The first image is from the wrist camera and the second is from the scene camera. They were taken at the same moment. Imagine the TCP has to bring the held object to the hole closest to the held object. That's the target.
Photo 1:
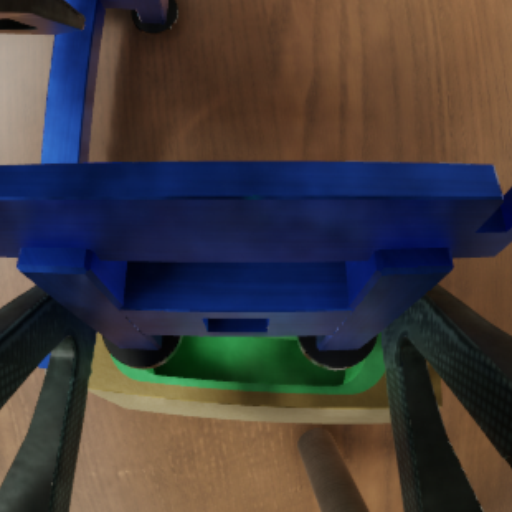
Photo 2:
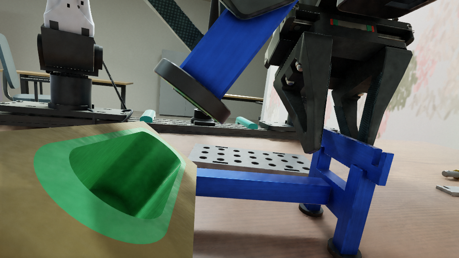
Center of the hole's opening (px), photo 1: (247, 344)
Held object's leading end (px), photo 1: (239, 331)
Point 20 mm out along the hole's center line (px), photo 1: (247, 327)
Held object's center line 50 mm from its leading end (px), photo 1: (235, 269)
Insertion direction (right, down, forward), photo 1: [0.03, 0.52, 0.86]
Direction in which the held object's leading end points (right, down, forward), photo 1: [0.02, 0.46, 0.89]
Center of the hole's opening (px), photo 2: (148, 158)
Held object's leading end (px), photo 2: (189, 101)
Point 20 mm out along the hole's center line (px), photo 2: (185, 118)
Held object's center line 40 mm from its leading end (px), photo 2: (253, 19)
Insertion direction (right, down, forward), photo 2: [-0.66, 0.75, -0.05]
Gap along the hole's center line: 25.9 mm
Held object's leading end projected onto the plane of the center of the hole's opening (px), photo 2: (143, 152)
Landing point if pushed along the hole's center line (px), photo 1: (241, 353)

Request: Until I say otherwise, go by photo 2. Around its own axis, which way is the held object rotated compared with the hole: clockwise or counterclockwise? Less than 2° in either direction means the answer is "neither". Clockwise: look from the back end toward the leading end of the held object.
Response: Counterclockwise

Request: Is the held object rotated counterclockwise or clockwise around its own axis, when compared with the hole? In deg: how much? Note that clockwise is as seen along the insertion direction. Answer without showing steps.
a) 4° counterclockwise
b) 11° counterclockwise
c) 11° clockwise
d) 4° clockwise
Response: a

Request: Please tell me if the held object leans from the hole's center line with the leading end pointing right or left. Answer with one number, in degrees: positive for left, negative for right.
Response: -4

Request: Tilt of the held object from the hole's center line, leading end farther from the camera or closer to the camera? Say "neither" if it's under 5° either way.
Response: neither

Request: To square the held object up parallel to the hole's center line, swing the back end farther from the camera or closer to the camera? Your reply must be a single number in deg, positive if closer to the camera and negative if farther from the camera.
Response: -1

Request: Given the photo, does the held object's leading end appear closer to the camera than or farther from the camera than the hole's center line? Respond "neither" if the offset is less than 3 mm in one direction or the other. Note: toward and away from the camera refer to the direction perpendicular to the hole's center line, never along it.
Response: neither

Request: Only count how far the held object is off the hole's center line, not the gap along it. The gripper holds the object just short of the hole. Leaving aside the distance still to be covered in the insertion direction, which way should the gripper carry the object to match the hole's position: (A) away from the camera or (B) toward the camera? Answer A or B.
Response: B

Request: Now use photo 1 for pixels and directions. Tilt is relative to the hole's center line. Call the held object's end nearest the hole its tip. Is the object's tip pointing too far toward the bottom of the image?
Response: No

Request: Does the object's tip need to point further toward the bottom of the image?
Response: Yes

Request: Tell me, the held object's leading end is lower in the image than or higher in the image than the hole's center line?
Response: Lower

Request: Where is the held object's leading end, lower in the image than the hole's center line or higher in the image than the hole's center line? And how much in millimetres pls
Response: Lower, 2.9 mm
